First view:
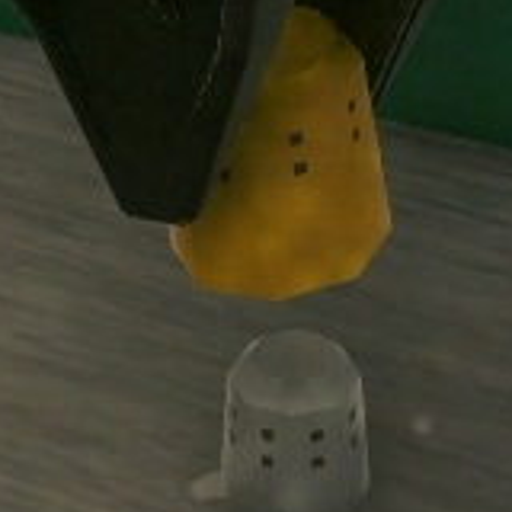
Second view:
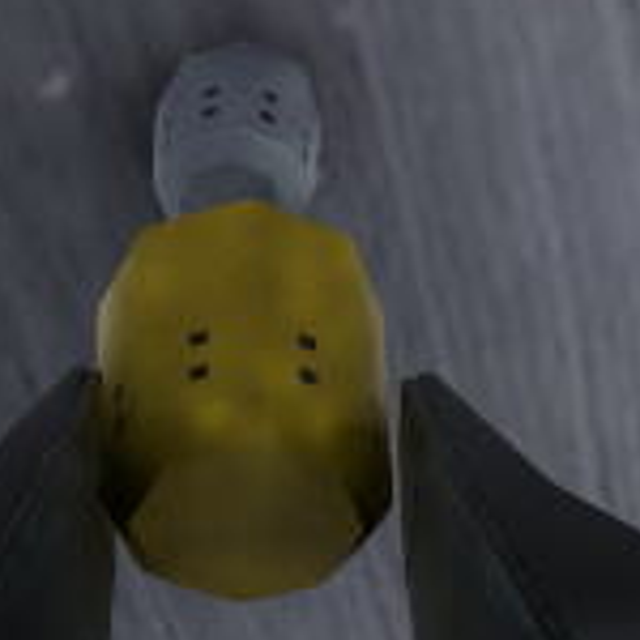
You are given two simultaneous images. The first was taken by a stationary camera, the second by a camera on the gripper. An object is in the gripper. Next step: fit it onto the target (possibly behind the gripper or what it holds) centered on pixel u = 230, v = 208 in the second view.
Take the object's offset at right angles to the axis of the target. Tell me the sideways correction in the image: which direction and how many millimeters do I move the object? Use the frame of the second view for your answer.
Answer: Left, 1.9 mm
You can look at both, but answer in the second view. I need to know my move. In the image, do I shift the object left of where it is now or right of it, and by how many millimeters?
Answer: Left of it, 1.9 mm
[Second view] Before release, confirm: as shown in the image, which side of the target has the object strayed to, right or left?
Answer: Right
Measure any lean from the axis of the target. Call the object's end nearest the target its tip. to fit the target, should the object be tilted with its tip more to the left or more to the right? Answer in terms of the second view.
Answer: right
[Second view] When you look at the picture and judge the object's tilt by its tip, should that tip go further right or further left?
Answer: The tip should go further right.
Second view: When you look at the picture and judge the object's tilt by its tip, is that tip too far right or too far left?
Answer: The tip is too far left.
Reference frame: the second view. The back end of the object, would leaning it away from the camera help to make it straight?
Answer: No
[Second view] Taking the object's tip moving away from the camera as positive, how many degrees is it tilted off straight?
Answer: -5°
